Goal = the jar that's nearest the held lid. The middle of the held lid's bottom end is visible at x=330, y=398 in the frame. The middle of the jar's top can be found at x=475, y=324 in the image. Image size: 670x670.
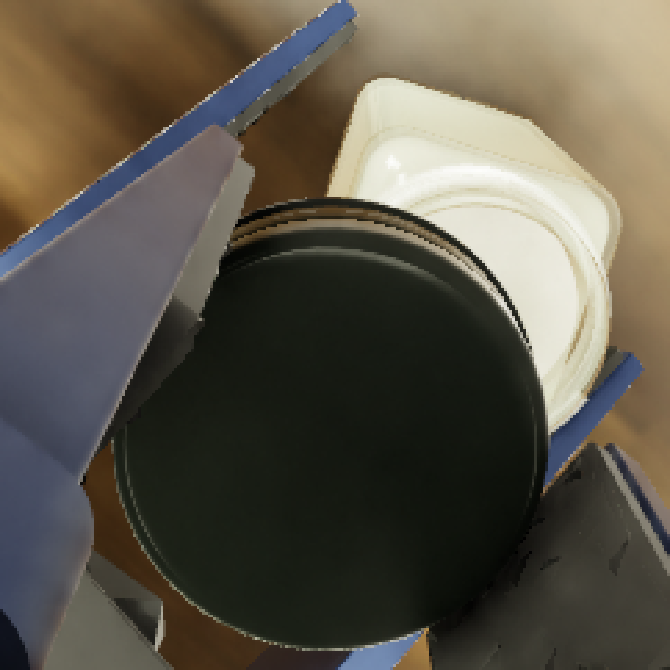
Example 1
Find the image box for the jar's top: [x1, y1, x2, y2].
[340, 191, 609, 454]

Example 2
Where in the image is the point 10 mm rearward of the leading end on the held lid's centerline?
x=331, y=437

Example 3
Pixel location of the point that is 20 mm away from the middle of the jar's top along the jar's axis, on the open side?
x=492, y=375

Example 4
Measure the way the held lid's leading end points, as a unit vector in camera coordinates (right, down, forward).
[-0.01, -0.11, 0.99]

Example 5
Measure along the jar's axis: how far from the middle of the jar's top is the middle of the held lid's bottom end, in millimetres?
37.6 mm

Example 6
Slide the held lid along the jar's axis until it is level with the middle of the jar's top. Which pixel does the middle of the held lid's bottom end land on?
x=336, y=296

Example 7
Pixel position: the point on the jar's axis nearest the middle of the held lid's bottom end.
x=511, y=434

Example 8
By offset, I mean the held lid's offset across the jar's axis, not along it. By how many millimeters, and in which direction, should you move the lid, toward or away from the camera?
6.4 mm away from the camera

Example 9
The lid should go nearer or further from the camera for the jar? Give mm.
Further, 6.4 mm.

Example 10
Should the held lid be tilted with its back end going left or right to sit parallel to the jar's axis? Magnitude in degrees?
left, 1 deg
